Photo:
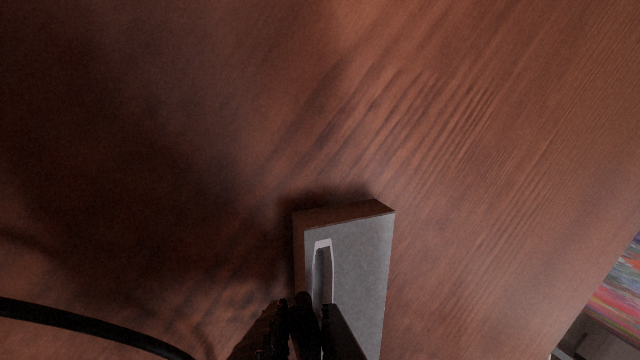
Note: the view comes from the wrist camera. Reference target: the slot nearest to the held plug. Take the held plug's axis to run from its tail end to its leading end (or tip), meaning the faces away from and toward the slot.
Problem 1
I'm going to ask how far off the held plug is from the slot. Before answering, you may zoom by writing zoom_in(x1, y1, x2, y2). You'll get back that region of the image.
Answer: zoom_in(200, 150, 410, 360)
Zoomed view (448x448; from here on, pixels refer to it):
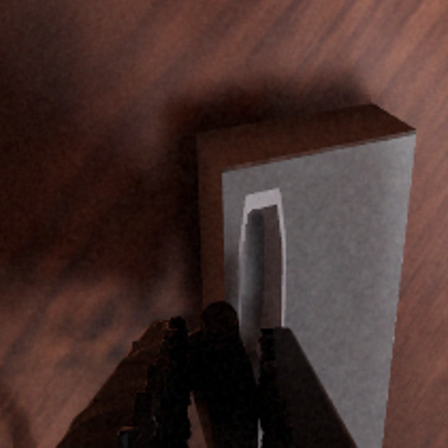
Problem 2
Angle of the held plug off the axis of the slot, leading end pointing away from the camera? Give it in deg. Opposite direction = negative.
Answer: -12
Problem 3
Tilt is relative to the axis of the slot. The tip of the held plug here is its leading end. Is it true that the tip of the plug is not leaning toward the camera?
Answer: No
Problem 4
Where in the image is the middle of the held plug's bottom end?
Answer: [208, 351]
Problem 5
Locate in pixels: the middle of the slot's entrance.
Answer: [262, 304]
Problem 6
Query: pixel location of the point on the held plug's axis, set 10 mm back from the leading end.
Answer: [227, 406]
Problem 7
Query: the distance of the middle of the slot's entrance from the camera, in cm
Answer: 11.0 cm
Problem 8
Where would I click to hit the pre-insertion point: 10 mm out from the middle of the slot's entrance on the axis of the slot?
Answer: [283, 343]
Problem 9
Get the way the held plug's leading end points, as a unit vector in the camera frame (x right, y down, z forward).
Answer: [-0.38, -0.48, 0.79]
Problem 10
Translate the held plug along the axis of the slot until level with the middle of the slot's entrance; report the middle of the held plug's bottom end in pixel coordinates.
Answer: [202, 333]
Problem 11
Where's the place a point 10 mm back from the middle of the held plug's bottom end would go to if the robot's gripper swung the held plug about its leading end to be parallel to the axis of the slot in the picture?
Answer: [226, 399]
